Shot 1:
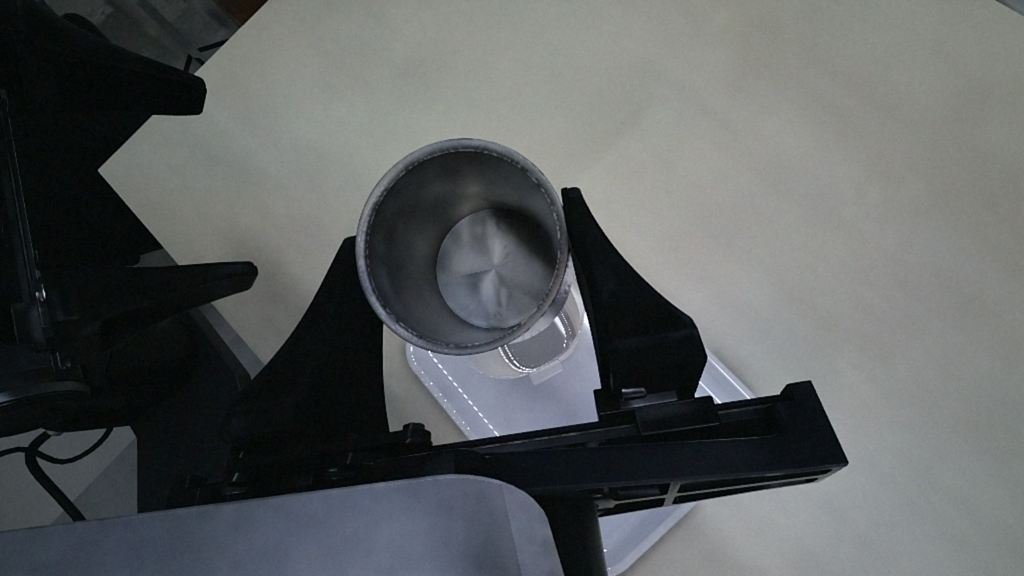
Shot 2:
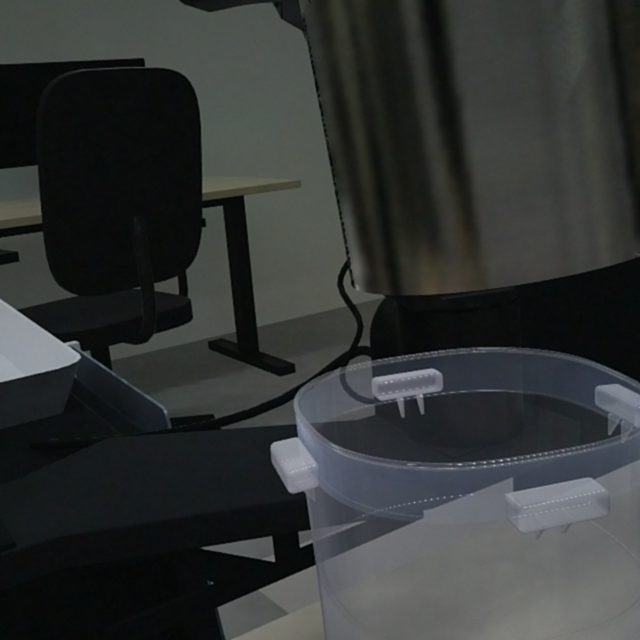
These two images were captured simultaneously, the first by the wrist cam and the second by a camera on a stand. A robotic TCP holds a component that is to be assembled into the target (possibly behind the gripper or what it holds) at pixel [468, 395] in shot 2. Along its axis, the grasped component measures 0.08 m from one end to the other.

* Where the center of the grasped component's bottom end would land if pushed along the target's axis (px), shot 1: x=509, y=284
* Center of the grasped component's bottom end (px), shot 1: x=499, y=271
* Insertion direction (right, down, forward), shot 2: [0.08, 0.97, 0.23]
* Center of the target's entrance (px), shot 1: x=509, y=301
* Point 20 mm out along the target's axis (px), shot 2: x=464, y=310
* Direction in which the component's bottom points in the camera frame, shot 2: [0.19, 0.96, 0.20]
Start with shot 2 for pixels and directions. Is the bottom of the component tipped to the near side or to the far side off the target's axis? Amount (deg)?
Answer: 0.8° to the near side
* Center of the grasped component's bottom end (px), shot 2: x=507, y=255
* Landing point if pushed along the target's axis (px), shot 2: x=512, y=394
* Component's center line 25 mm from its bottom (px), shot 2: x=490, y=140
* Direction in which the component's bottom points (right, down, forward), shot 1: [0.14, 0.07, 0.99]
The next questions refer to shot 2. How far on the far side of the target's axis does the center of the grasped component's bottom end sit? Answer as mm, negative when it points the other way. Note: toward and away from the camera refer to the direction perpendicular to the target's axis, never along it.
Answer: -0.2
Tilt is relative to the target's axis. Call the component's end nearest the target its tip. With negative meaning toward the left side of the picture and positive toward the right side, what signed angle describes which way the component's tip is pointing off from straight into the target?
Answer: +6.5°
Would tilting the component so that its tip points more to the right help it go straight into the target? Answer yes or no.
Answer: no
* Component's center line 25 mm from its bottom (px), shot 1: x=490, y=265
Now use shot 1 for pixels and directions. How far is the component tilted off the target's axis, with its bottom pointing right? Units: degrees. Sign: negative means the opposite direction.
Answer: +0.6
